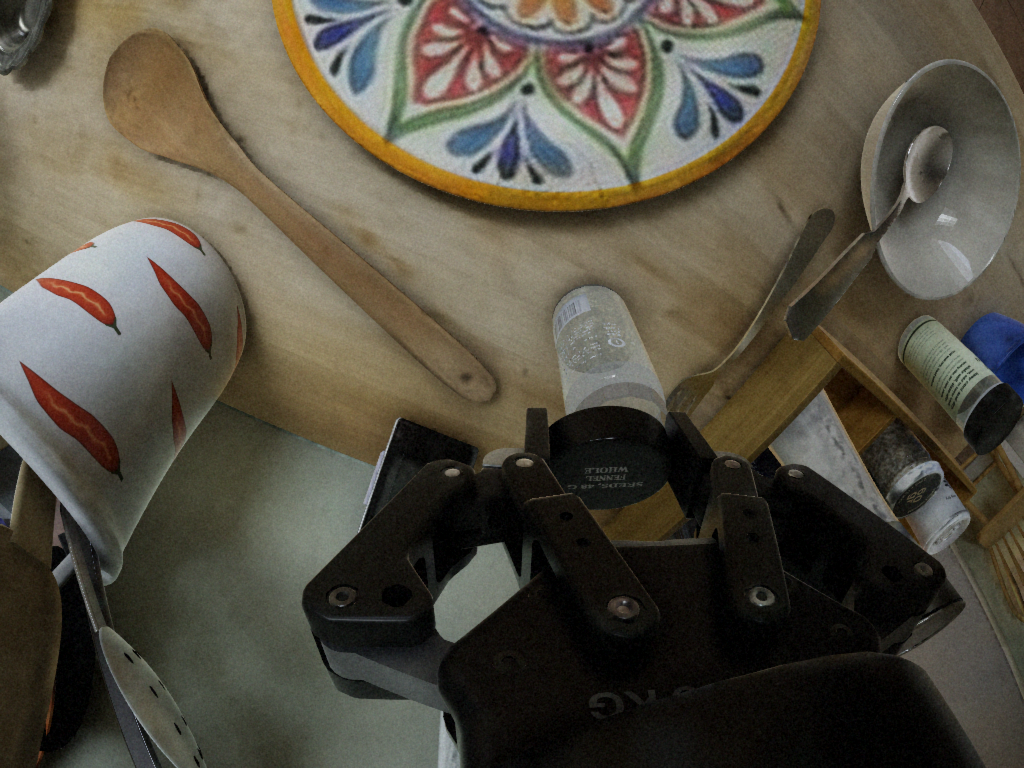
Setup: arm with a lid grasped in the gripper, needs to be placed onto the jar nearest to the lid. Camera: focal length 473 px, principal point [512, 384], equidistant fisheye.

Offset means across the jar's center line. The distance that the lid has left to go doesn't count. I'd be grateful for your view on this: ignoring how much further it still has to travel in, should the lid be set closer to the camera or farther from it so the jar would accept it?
farther

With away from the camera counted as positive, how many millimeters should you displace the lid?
15.7 mm

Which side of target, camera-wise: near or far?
Near.

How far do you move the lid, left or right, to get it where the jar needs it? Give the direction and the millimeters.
8.8 mm right

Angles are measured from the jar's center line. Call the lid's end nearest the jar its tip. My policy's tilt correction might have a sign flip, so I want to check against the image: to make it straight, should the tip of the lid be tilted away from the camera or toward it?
The tip should be tilted away from the camera.

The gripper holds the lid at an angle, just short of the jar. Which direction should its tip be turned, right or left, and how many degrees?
Left, 6 degrees

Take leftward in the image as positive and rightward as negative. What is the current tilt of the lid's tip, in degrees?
-6°
